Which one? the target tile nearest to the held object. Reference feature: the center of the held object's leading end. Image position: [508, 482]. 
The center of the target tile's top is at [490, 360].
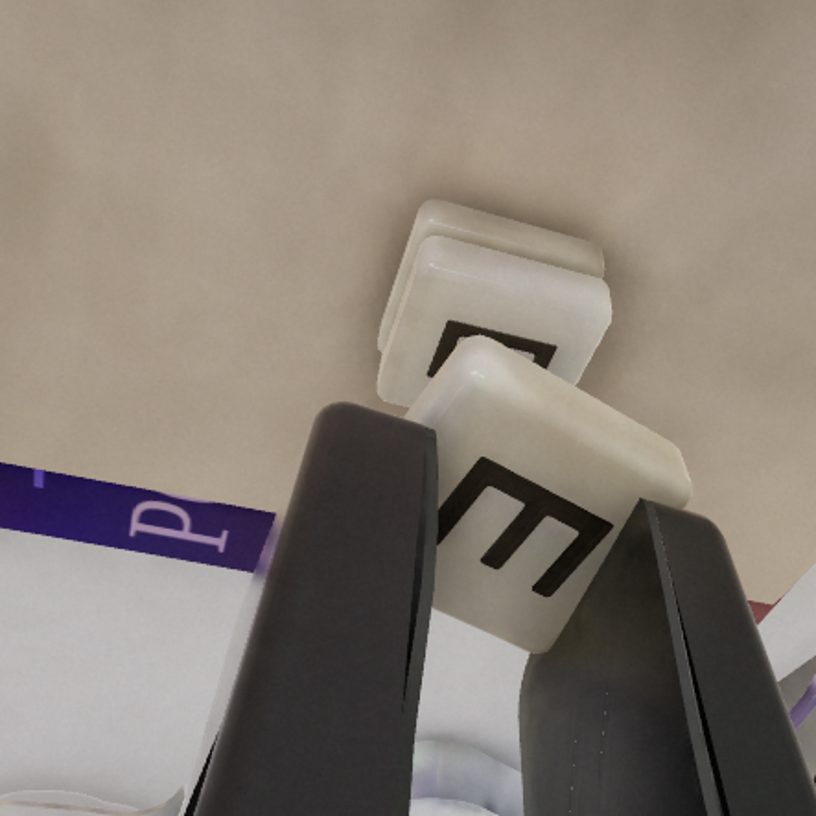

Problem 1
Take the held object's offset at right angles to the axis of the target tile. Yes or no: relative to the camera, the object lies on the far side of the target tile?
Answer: No
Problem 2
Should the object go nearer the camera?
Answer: No
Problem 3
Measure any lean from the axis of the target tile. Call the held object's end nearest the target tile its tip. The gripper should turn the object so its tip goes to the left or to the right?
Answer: So the tip goes to the right.
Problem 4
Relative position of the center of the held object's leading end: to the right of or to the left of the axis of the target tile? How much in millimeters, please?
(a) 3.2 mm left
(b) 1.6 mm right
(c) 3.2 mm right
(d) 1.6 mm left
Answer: b
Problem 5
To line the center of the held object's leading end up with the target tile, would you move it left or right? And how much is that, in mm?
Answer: Left, 1.6 mm
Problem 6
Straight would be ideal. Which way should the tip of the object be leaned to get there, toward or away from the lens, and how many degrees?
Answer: Toward the lens, 13.8°
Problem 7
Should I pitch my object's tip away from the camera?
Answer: No.
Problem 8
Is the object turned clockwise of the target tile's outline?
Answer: Yes.
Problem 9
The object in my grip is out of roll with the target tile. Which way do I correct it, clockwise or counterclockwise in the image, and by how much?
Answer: Counterclockwise, by 16.1°.
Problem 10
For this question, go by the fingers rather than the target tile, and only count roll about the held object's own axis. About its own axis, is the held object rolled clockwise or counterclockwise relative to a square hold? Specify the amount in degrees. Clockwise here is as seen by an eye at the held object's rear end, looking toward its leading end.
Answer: Clockwise, 11.9°
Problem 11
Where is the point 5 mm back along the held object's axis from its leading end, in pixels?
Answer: [511, 528]
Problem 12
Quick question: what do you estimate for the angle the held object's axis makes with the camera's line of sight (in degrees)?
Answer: 38.5°
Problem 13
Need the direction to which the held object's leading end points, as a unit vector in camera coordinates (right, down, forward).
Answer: [-0.06, -0.43, 0.90]
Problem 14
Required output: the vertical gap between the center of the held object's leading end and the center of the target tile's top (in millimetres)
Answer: 20.7 mm
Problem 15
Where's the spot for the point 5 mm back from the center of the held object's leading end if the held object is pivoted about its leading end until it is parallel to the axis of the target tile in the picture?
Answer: [508, 540]
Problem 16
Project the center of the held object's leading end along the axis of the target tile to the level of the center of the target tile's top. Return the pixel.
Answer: [507, 301]
